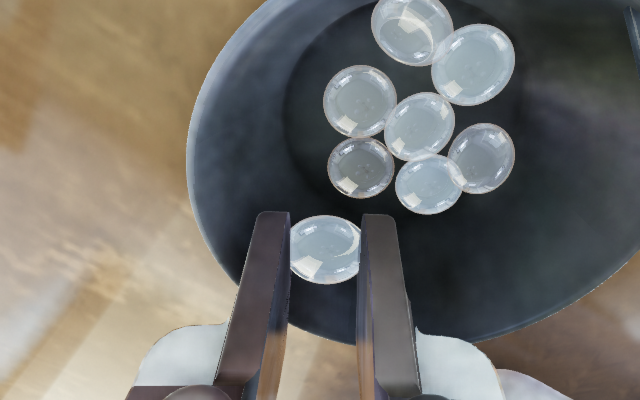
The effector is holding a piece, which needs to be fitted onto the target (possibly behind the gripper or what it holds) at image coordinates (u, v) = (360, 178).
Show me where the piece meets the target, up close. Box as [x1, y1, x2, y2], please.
[270, 120, 430, 280]
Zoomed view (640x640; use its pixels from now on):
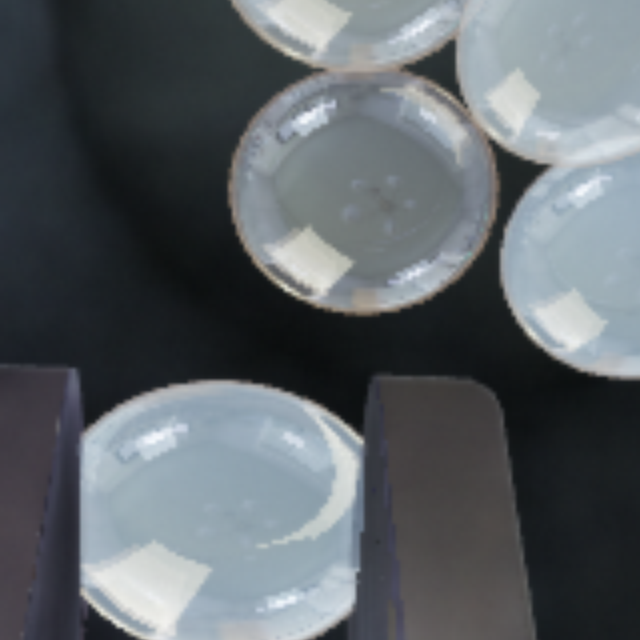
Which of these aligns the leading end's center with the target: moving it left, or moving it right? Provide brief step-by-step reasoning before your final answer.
Leading end at (224, 477), target at (361, 232)
Gap along the axis ≈ 24.1 mm
Pushed straight on, it lands at (253, 263)
Its miss has a component of 105.7 px left
Scale that way ≈ 14.39 px/mm
Offset = 105.7 / 14.39 = 7.3 mm
Answer: Right
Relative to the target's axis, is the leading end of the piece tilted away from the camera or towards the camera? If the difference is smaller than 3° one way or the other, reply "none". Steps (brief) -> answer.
If it were straight, the piece would be seen about 39° from end-on
It's seen about 47° from end-on
Its tail end leans 47 - 39 = 8° away from the camera, so its leading end points towards the camera
Answer: Towards
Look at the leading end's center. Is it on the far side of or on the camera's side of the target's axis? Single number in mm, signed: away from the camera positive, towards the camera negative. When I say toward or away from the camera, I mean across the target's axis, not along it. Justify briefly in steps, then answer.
Leading end at (224, 477), target at (361, 232)
Gap along the axis ≈ 24.1 mm
Pushed straight on, it lands at (253, 263)
Its miss has a component of 39.7 px away from the camera
Scale that way ≈ 12.41 px/mm
Offset = 39.7 / 12.41 = 3.2 mm
Answer: +3.2
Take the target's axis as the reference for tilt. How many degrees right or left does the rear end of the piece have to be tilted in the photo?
3° left.
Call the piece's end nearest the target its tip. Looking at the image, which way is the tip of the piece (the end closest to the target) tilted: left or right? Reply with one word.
left
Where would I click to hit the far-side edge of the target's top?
(354, 302)
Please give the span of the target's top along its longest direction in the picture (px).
166 px
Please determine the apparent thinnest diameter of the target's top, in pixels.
143 px
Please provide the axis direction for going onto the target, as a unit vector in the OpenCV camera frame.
[0.10, -0.54, 0.84]
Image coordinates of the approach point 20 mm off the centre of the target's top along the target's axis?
(357, 401)
